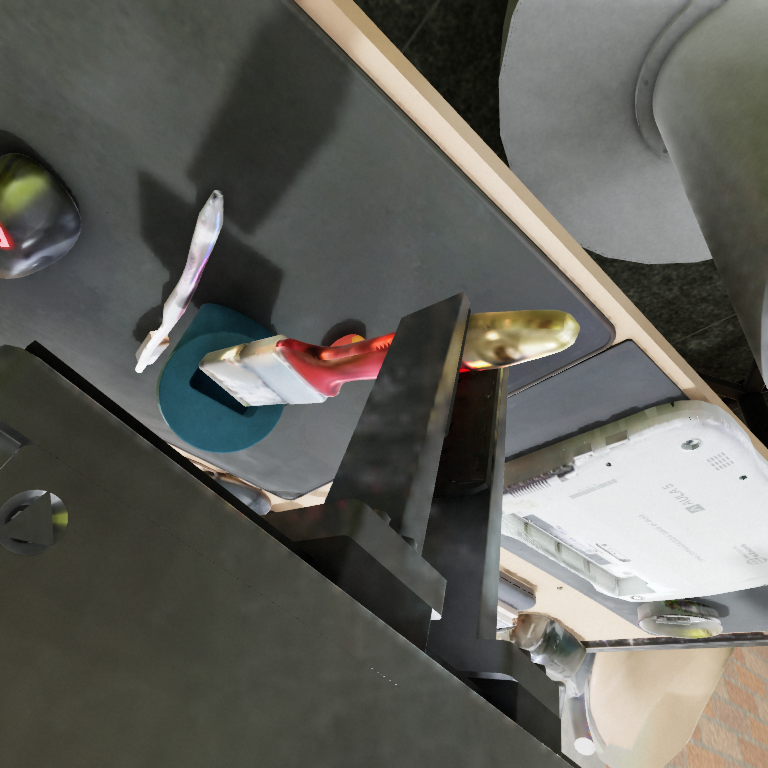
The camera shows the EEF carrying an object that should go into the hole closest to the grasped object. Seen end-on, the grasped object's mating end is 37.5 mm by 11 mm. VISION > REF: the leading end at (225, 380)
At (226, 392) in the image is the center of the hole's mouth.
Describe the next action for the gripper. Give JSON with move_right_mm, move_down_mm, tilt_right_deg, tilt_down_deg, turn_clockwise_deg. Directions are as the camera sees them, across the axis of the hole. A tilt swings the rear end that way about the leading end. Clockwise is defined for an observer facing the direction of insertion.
{"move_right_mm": 1.4, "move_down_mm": 6.6, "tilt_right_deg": -18, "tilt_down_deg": 4, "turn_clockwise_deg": -8}
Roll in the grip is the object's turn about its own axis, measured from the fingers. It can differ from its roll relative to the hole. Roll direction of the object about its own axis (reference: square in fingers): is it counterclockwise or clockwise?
counterclockwise
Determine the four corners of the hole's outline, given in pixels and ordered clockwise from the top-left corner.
(200, 363), (263, 399), (250, 420), (186, 384)
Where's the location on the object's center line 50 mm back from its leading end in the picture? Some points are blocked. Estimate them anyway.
(274, 372)
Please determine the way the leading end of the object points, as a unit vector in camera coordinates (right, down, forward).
[-0.71, 0.07, 0.70]
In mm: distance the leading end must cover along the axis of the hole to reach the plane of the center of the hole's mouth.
Can't tell exactly from nearly end-on: roughly 0 to 13 mm. A side view would help.
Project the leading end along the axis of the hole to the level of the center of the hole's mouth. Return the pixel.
(223, 380)
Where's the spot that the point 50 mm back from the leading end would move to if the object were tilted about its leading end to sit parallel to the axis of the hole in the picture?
(243, 379)
